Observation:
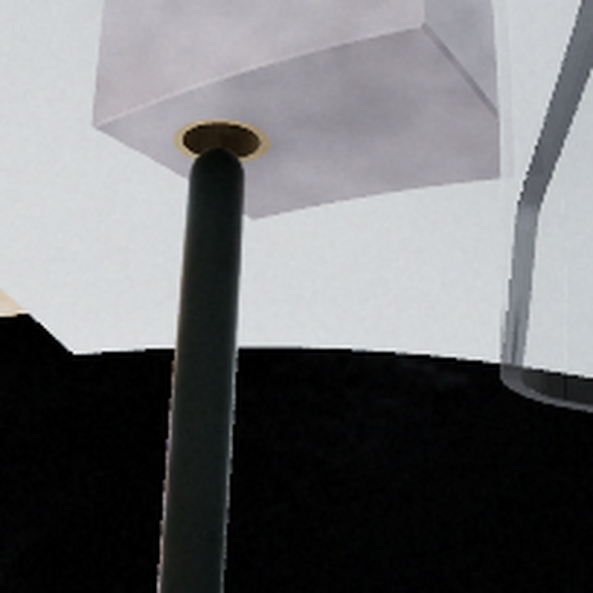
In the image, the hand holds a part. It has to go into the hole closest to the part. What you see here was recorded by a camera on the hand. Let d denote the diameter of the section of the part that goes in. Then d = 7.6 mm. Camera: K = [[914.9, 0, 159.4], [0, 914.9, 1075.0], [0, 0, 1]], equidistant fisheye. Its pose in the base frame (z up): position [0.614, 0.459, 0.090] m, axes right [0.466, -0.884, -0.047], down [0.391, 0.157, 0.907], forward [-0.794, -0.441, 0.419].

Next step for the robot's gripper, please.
Tilt the part's tail end 12 degrees farther from the camera, pivoting on its leading end. Shift the part 2.1 mm closer to the camera. Then guide it straight in.

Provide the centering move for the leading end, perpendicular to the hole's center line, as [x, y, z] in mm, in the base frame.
[1.9, 0.8, 0.0]

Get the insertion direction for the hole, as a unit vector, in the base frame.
[0.00, 0.00, -1.00]

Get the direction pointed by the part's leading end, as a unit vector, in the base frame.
[-0.17, -0.11, -0.98]
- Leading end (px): (218, 151)
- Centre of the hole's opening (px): (221, 141)
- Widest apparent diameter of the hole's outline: 78 px
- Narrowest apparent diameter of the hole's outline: 36 px
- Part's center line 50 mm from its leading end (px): (200, 430)
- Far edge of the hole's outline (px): (220, 159)
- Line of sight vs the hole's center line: 56 degrees
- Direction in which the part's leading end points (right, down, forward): [0.06, -0.97, -0.23]
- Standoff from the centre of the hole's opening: 0.5 mm
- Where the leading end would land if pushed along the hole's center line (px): (218, 148)
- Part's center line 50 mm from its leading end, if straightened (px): (203, 457)
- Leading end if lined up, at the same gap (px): (221, 144)
